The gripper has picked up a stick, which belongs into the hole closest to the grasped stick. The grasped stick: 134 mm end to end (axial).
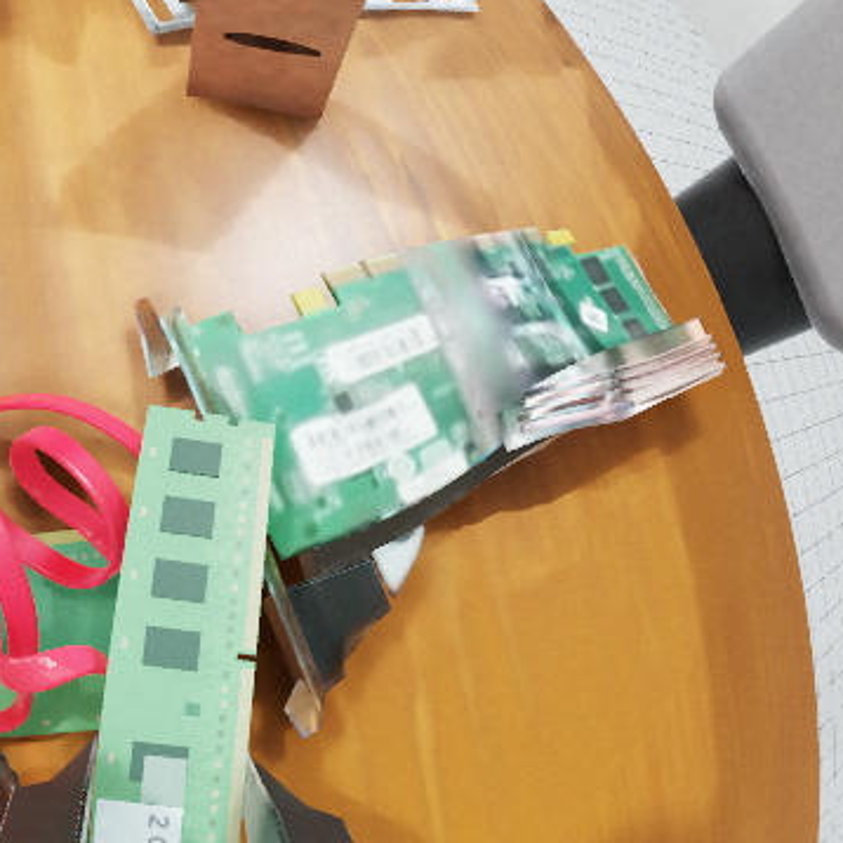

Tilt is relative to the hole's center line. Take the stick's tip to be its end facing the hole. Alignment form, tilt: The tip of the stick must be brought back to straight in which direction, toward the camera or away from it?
The tip must be brought back 12° toward the camera.
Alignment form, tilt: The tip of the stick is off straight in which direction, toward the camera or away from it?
The tip is off straight by 12° away from the camera.
